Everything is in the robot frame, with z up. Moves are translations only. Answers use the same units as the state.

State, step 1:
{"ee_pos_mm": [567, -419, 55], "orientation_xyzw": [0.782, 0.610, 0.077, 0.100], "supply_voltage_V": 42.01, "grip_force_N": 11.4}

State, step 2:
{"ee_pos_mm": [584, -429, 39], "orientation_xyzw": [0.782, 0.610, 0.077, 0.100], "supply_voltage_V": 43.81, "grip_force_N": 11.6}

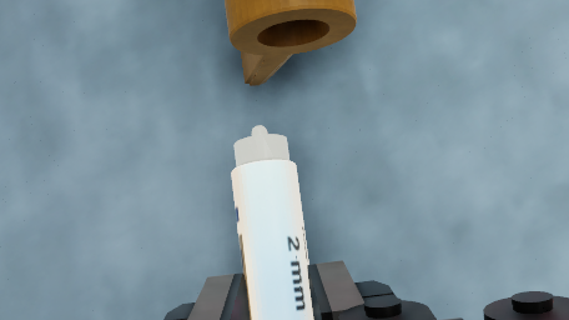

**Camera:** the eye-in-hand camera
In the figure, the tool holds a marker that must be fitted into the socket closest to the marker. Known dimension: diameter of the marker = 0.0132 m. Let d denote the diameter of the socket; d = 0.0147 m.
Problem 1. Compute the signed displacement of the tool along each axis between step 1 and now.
[17, -10, -16]
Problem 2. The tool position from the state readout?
[584, -429, 39]
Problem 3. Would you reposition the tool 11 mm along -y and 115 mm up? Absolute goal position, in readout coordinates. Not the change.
[584, -440, 154]
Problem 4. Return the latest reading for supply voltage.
43.81 V
